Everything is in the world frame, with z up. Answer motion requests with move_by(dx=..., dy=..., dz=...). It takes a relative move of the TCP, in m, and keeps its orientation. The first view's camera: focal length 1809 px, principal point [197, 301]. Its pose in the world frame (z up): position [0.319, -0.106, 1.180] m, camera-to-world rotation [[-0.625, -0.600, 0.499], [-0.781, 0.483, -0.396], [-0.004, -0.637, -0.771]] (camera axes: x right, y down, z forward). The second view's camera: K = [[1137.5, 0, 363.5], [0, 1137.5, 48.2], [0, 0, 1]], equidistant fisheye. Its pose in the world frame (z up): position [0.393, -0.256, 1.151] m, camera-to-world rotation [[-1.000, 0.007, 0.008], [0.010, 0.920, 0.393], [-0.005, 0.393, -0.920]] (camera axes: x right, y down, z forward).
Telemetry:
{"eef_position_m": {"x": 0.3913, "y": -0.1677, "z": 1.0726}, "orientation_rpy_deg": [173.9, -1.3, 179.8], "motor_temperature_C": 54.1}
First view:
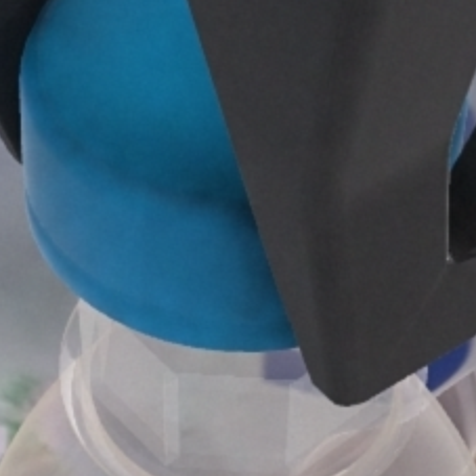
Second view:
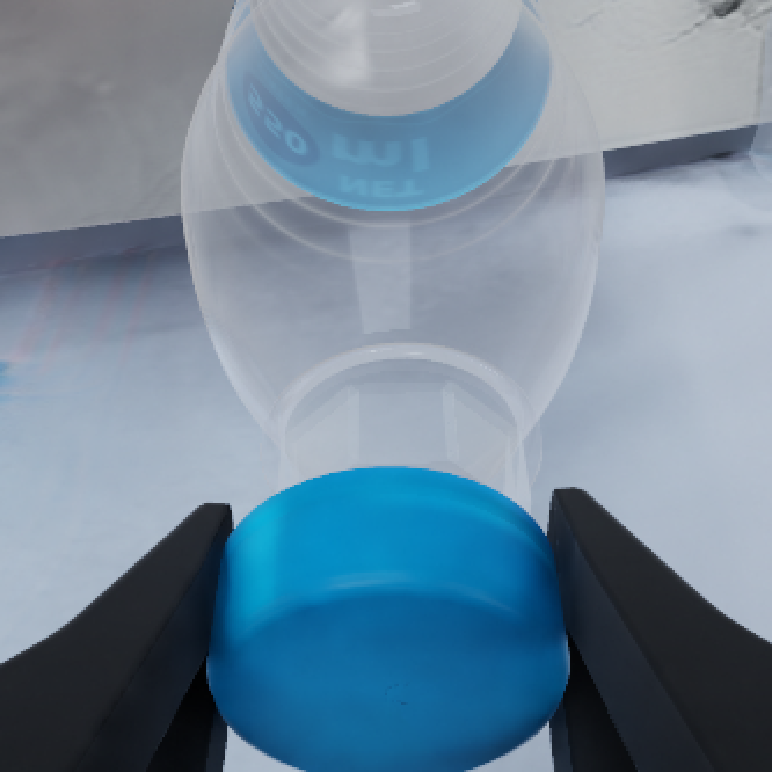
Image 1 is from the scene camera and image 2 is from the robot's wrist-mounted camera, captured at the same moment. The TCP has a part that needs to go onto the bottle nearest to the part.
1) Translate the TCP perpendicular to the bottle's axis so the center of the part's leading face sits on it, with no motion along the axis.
move_by(dx=-0.0018, dy=0.0006, dz=0.0000)
